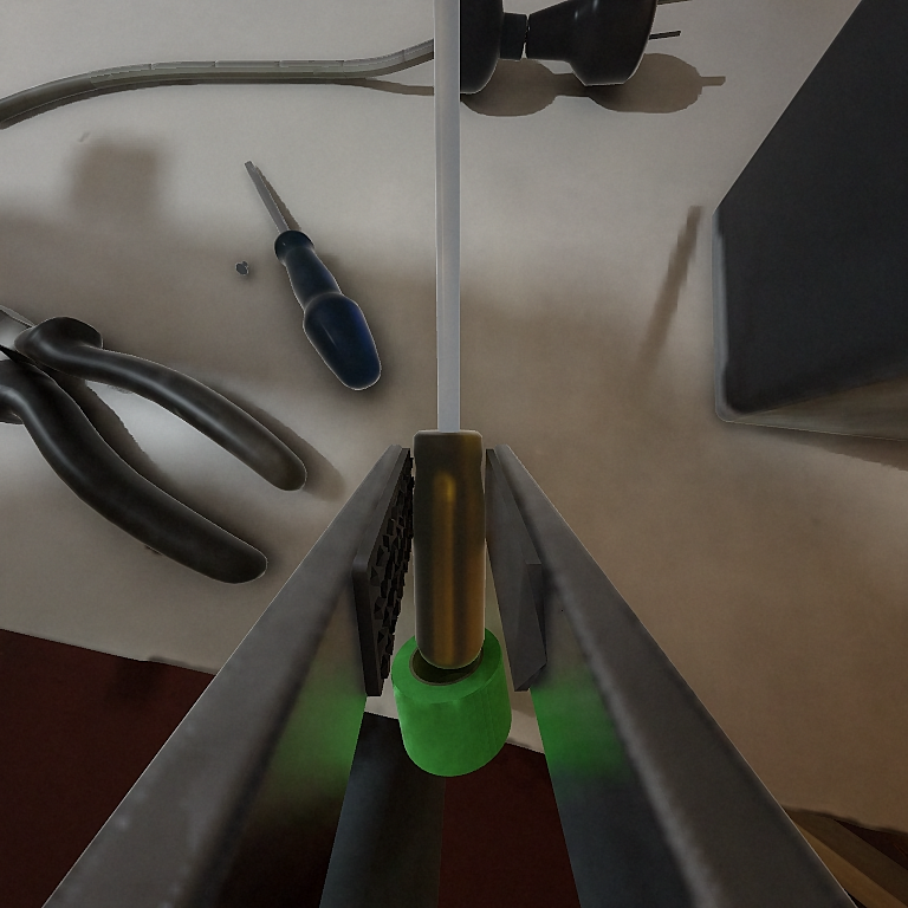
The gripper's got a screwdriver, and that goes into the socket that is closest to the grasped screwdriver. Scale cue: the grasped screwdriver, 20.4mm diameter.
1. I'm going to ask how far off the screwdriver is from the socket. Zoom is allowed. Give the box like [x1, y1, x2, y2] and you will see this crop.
[240, 440, 580, 780]
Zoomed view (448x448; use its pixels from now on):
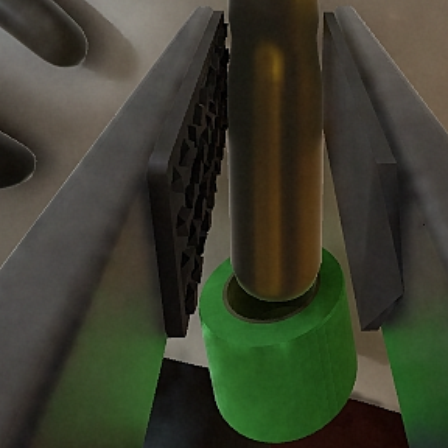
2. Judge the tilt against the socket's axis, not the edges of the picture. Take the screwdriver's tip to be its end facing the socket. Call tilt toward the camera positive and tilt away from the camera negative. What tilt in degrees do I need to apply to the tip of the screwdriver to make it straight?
+5°
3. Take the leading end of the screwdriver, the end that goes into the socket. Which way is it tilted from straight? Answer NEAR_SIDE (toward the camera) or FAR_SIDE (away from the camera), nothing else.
FAR_SIDE
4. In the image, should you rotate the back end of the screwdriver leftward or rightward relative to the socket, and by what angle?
Leftward, 8°
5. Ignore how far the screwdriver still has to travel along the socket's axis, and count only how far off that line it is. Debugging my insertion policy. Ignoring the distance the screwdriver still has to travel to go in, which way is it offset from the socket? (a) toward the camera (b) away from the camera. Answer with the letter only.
a
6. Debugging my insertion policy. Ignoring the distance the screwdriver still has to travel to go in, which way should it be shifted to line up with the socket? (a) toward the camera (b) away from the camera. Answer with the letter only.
b
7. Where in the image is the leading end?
(276, 275)
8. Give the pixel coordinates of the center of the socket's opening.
(271, 283)
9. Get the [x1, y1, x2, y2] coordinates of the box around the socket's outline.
[226, 253, 316, 320]
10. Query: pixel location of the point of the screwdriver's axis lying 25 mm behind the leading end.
(275, 173)
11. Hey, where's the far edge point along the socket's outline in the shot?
(266, 255)
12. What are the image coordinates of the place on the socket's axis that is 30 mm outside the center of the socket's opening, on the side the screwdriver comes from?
(249, 160)
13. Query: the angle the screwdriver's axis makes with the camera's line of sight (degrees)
50°
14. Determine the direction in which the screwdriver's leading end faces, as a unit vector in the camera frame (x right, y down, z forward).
[0.01, 0.99, 0.16]
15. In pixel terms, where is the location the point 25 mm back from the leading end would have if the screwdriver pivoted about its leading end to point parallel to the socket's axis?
(258, 170)
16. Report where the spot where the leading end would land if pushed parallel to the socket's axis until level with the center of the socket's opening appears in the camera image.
(278, 288)
